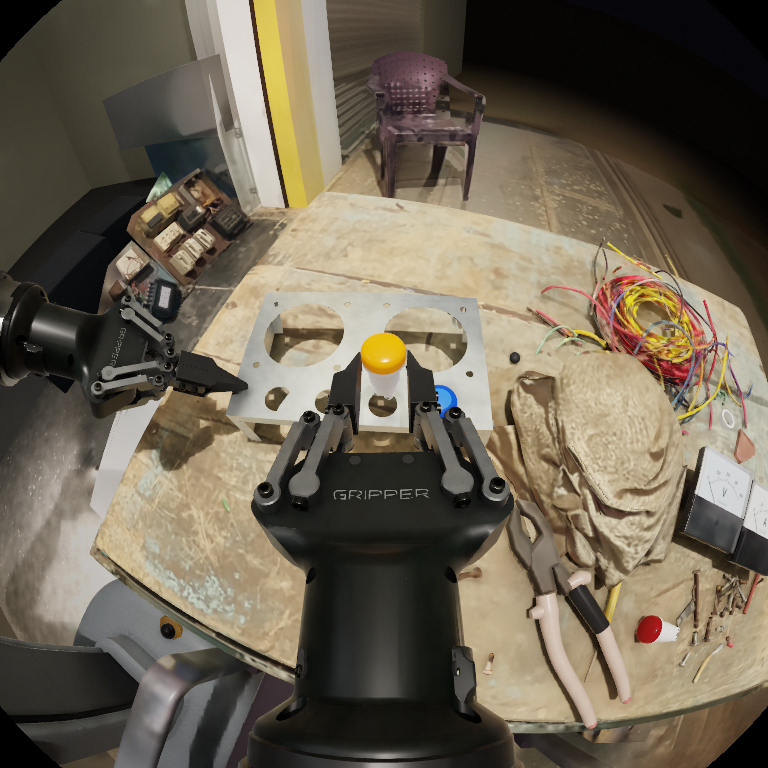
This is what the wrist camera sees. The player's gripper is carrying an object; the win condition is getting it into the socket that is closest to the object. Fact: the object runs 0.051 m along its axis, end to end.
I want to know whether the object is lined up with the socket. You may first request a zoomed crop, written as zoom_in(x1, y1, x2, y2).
zoom_in(330, 340, 430, 440)
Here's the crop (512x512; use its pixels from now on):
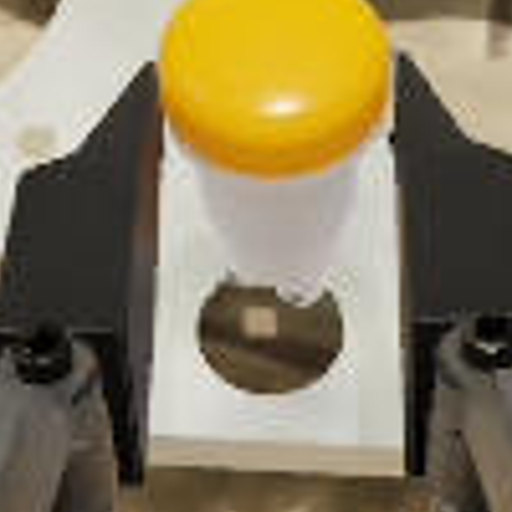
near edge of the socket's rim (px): [272, 396]
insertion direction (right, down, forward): [0.01, 0.52, 0.86]
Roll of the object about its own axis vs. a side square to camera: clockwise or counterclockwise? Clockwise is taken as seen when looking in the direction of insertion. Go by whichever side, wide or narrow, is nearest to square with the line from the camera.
clockwise
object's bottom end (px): [281, 265]
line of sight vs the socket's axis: 28 degrees
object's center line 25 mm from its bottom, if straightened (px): [279, 166]
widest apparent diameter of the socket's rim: 149 px
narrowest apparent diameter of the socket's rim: 131 px
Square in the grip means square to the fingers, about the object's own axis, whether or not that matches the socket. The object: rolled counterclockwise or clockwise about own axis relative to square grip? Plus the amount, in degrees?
23 degrees clockwise
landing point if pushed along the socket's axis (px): [282, 316]
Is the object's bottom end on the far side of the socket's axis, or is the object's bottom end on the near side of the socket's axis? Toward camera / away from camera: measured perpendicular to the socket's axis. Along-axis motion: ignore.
far side
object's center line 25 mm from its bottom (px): [276, 160]
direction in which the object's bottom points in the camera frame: [0.02, 0.55, 0.84]
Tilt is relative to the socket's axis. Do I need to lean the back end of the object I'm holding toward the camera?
Yes.
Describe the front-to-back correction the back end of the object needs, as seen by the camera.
Leaning toward the camera
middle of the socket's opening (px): [270, 328]
